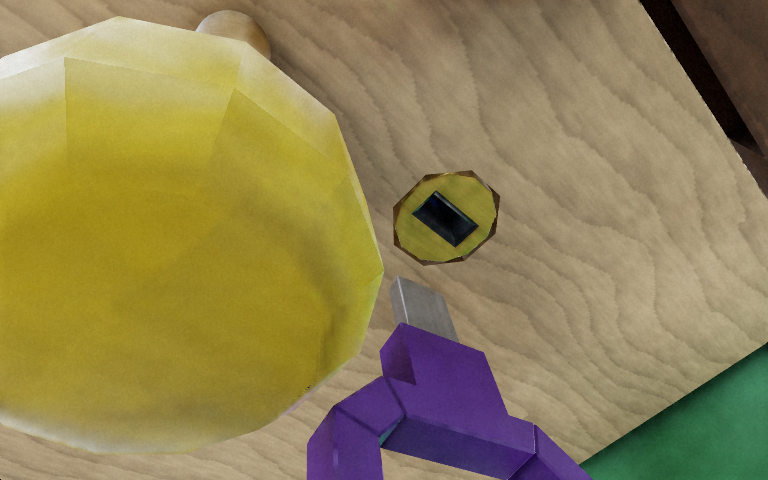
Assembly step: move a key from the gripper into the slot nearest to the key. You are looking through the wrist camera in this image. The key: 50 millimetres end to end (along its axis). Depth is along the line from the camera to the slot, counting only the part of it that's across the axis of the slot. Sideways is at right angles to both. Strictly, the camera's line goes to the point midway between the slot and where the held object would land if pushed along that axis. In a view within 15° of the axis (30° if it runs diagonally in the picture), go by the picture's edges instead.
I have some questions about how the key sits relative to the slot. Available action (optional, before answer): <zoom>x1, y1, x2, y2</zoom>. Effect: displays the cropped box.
<zoom>230, 140, 570, 480</zoom>
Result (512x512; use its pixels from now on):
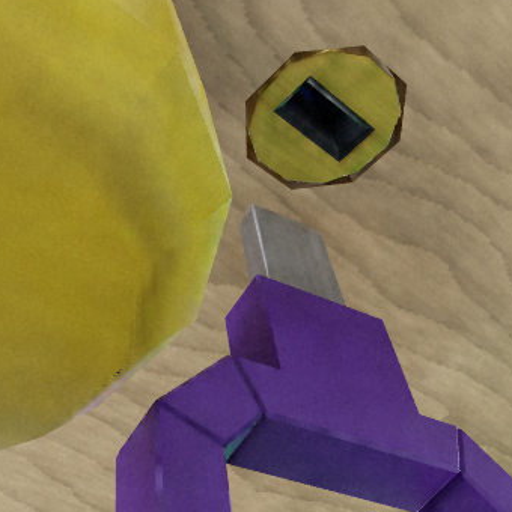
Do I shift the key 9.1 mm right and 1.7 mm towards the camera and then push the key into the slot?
Not yet. Swing the key's tail end 3.9 deg away from the camera, pivoting on its leading end. Roll it 15.0 deg clockwise, as seen from its tail end. Then make that move, and slide it straight in.
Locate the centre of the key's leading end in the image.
x=277, y=218
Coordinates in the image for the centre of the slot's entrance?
x=324, y=121
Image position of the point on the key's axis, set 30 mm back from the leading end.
x=343, y=457
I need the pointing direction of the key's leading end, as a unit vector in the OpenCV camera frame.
[-0.12, -0.53, 0.84]
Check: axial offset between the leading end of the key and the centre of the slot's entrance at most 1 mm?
no
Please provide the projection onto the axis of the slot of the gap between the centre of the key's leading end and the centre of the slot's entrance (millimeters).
10.7 mm
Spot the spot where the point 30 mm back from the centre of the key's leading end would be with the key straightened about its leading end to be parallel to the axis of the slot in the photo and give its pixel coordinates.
x=361, y=466
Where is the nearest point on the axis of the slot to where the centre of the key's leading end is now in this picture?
x=351, y=175
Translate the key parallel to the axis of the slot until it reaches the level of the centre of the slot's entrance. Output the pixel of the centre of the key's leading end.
x=257, y=161
